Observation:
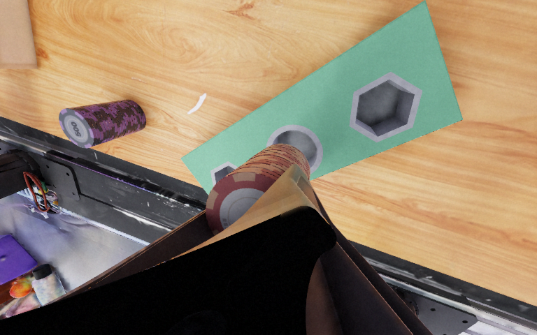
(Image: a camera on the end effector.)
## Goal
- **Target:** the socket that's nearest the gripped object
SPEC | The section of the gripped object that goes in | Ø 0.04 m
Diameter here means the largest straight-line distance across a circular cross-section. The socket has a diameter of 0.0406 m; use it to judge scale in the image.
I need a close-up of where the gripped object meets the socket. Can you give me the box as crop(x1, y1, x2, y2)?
crop(220, 110, 340, 230)
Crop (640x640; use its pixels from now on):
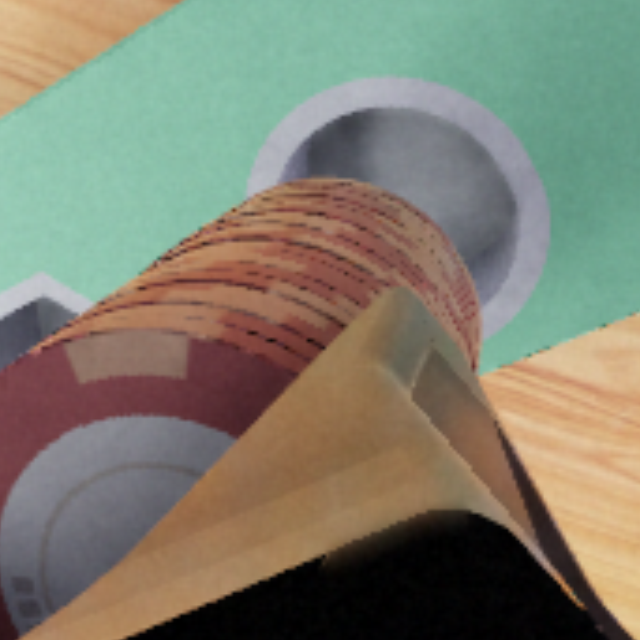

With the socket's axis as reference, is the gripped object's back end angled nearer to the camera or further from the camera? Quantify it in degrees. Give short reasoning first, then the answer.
If it were straight, the gripped object would be seen about 29° from end-on
It's seen about 20° from end-on
Its back end leans 29 - 20 = 9° nearer to the camera, so its leading end points further from the camera
Answer: 9 degrees nearer

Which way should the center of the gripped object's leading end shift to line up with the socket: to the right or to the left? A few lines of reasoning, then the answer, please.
Leading end at (327, 327), socket at (392, 227)
Gap along the axis ≈ 40.8 mm
Pushed straight in, it lands at (376, 215)
Its miss has a component of 19.3 px to the left
Scale that way ≈ 6.15 px/mm
Offset = 19.3 / 6.15 = 3.1 mm
Answer: Right

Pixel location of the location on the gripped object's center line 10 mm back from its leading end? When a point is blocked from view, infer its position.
(313, 350)

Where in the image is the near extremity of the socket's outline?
(438, 115)

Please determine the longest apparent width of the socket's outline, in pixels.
249

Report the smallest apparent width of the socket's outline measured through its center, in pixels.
228

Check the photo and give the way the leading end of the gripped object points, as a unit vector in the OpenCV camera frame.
[0.24, -0.27, 0.93]

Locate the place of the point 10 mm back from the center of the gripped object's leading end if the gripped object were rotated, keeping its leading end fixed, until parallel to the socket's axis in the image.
(312, 363)
